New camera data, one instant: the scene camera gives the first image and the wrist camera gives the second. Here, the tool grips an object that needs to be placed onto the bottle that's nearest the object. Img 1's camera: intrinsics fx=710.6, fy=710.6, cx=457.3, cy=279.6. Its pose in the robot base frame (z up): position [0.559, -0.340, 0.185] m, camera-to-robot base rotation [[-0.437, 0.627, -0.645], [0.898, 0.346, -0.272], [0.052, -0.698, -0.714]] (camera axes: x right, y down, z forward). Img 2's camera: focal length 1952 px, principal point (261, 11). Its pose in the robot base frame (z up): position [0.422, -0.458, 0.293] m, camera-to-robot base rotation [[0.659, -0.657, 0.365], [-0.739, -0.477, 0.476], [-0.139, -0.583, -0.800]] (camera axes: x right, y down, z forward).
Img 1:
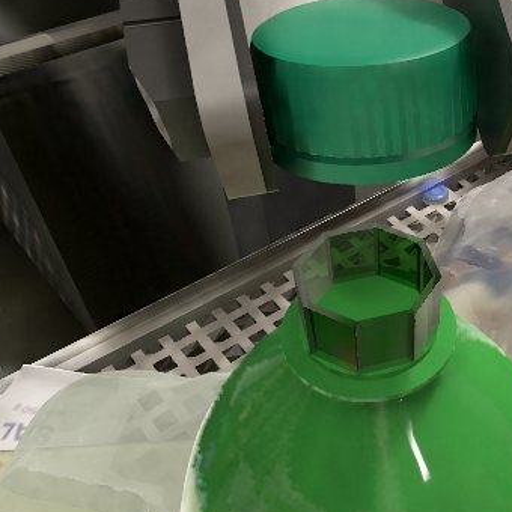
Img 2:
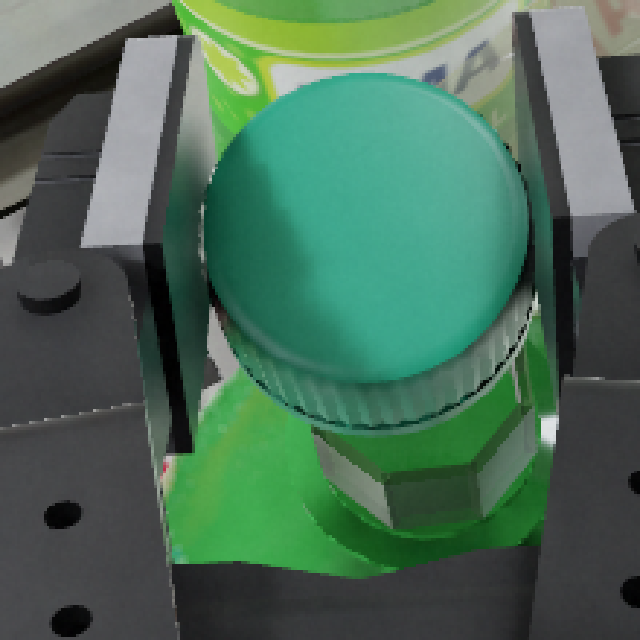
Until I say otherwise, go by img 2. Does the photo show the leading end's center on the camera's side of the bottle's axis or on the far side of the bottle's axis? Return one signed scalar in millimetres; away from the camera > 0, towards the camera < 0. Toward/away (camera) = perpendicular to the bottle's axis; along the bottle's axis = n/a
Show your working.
Img 2: leading end at (374, 277), bottle at (416, 375)
Img 1: leading end at (372, 134), bottle at (367, 271)
Let g be the gap along the axis, d the offset away from img 2's camera, and s the offset to the right in img 2
s ≈ -2.5 mm
In img 2 it looks 9.9 mm out along the axis: 0.43 g + 0.9 d + 0.01 s = 9.9
In img 1 it looks 20.5 mm out along the axis: 0.71 g - 0.68 d - 0.19 s = 20.5
Solving: g = 26.6 mm, d = -1.7 mm
=> -1.7

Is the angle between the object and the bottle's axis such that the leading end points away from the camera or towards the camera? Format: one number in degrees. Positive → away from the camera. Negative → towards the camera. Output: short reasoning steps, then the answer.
Leading end at (374, 277)
10 mm back along its center line: (367, 242)
If it were straight, that would be at (364, 226)
The difference has a component of 16.1 px towards the camera
At about 9.38 px/mm, that's 16.1 / 9.38 = 1.7 mm
Its upper end leans asin(1.7 / 10) = 10° that way, so its leading end points away from the camera
=> +10
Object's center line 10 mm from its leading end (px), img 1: (366, 68)
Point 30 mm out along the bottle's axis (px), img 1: (359, 124)
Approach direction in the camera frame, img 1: [-0.05, 0.70, 0.71]
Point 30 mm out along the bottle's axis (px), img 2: (393, 239)
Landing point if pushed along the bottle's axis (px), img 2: (397, 393)
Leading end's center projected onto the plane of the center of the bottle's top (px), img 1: (377, 261)

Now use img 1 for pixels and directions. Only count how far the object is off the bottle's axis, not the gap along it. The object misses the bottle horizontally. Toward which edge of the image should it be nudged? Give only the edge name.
left

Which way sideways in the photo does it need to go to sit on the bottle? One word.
left

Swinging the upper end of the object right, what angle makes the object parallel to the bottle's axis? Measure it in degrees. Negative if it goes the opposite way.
+3

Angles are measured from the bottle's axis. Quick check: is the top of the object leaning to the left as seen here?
Yes.
